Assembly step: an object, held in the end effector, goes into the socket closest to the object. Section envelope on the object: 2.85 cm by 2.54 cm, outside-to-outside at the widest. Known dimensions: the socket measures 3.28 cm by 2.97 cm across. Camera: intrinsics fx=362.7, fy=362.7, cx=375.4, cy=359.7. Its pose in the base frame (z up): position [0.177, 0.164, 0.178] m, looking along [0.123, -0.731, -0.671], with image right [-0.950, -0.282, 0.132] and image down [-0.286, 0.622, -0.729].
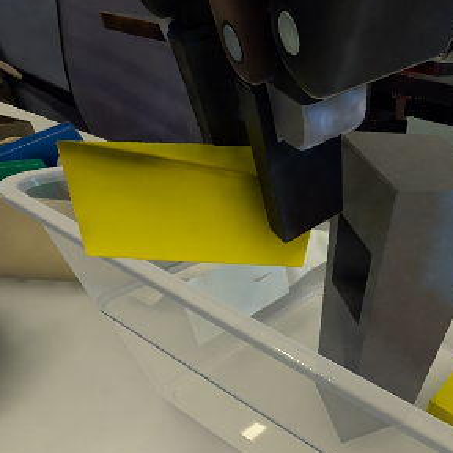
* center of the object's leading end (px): (301, 208)
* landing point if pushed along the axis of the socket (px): (352, 206)
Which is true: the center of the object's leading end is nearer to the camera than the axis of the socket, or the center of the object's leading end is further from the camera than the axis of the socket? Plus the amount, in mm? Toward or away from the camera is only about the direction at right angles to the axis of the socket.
nearer, 9.0 mm
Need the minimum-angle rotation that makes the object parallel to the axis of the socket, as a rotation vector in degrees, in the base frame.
[-6, 6, 3]
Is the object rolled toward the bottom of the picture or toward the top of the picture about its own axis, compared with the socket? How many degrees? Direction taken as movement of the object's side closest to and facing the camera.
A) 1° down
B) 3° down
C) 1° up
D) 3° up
B
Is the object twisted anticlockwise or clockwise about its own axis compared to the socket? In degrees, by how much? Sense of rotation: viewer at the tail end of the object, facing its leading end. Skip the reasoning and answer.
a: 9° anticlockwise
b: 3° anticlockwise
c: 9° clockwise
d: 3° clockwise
d
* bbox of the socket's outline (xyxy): [331, 210, 372, 325]
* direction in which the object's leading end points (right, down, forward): [0.88, -0.07, 0.48]
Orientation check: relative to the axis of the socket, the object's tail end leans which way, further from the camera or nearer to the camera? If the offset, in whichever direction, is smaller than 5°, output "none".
none
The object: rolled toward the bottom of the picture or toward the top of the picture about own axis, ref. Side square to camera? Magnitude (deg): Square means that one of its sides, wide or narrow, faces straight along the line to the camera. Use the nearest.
down, 28°
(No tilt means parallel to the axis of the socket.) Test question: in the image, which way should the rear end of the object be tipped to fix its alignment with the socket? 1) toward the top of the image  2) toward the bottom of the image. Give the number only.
2
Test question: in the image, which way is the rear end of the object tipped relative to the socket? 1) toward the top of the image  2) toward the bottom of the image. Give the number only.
1
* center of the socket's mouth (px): (349, 269)
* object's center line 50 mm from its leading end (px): (116, 184)
